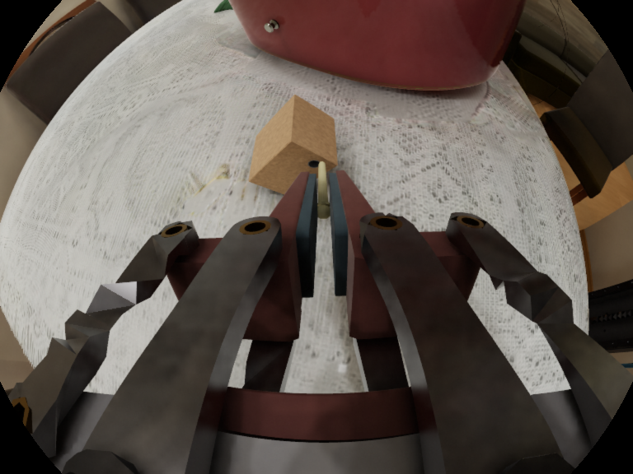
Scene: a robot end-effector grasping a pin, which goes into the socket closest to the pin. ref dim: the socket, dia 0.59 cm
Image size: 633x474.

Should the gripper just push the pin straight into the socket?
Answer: No. Swing the pin's back end 7° toward the viewer, pivoting on its leading end. Move the pin 4.0 mm to the left and 6.1 mm away from the viewer. Then push it straight in.

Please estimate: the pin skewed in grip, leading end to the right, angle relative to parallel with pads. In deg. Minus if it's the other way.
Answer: 0

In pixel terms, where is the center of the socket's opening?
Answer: (314, 164)

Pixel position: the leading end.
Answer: (321, 162)

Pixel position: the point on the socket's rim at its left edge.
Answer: (308, 164)

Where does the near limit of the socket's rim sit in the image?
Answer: (314, 160)

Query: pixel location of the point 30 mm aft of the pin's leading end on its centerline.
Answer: (323, 218)

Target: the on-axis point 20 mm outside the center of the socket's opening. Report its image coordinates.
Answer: (314, 195)

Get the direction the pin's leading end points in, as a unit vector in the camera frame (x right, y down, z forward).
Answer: [-0.02, -0.97, 0.23]

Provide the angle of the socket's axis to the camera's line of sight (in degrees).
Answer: 53°

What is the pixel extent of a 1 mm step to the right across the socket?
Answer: 1.9

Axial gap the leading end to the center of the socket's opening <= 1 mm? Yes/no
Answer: No

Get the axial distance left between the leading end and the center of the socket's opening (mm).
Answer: 3.8 mm

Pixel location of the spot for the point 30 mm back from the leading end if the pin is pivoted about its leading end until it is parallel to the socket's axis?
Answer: (323, 215)

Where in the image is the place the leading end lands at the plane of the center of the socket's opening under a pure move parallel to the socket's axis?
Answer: (321, 156)
